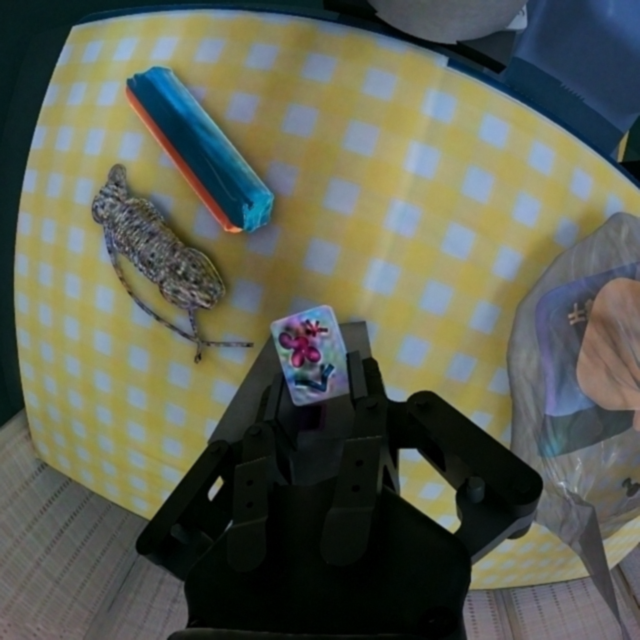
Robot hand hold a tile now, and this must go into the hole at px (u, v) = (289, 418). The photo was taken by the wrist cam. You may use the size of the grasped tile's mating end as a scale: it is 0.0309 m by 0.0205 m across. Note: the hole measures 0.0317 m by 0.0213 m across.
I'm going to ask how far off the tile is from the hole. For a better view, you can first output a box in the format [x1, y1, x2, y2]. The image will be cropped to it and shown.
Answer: [170, 220, 410, 460]
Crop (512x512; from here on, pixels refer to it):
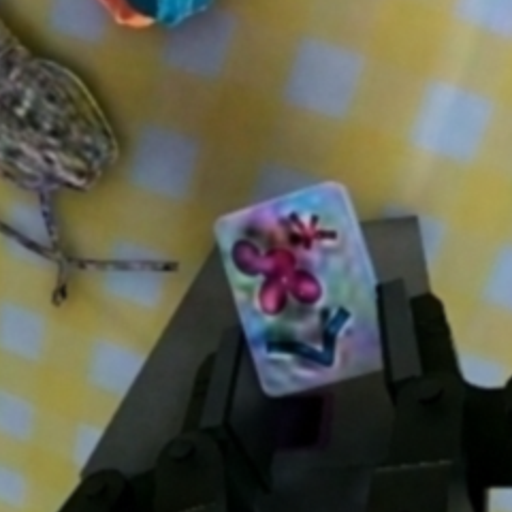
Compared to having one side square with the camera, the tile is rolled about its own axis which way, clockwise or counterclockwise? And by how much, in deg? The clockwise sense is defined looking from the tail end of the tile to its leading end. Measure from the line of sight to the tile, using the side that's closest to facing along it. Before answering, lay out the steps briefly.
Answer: Across its leading end, its midline runs from (274, 390) to (397, 357)
Square to the camera, that would run from (272, 392) to (397, 355)
So it's rolled about 9° clockwise
=> clockwise, 9°
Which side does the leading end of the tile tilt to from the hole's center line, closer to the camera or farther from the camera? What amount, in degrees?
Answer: closer, 20°
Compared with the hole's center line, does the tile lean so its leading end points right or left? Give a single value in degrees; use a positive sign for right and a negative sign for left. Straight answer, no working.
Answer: 7
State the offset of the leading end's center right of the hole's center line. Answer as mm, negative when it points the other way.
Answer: 20.5
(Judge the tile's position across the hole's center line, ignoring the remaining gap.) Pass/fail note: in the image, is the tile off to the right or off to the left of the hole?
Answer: Off to the right
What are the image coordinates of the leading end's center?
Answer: (335, 374)
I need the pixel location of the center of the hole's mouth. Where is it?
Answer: (255, 423)
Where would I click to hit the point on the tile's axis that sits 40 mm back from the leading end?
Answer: (286, 209)
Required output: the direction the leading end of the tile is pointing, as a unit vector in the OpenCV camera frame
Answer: [0.28, 0.96, -0.03]
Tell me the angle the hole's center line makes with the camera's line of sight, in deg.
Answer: 57°
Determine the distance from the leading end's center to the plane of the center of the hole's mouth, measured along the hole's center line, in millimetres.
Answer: 9.3 mm
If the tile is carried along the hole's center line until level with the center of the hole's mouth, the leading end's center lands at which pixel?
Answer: (340, 407)
